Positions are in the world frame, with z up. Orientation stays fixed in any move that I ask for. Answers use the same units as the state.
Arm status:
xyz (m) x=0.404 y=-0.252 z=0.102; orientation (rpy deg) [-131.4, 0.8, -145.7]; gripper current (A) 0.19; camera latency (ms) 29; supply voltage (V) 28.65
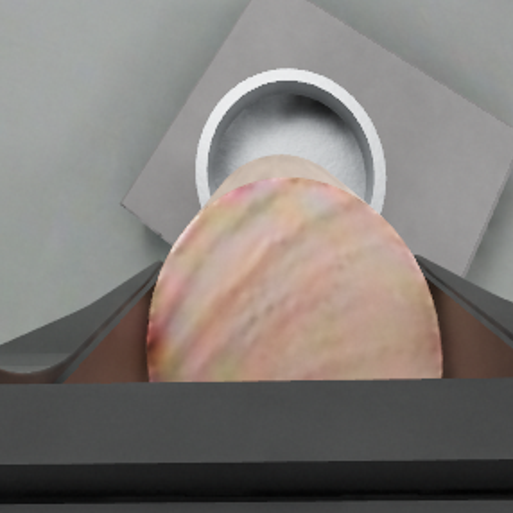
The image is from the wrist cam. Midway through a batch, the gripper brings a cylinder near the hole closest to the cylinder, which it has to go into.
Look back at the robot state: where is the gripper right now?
x=0.404 y=-0.252 z=0.102
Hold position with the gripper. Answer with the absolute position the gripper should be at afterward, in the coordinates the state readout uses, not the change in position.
x=0.404 y=-0.252 z=0.102
